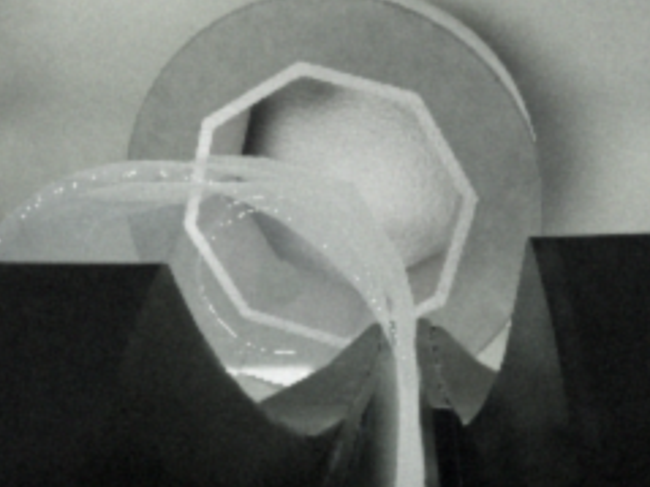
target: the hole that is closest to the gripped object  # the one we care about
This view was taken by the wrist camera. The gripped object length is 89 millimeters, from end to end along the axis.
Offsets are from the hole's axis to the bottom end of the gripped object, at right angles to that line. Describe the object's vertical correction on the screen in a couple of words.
Move it up

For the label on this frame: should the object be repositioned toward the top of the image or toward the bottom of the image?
Top

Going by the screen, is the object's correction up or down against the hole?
The correction is up on the screen.

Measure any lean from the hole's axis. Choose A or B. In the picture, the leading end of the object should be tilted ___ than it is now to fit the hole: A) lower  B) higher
B

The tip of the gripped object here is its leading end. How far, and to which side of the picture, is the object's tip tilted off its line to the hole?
2° to the left

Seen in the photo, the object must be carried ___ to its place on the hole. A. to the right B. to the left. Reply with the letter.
A

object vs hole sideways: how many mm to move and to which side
8.5 mm, right
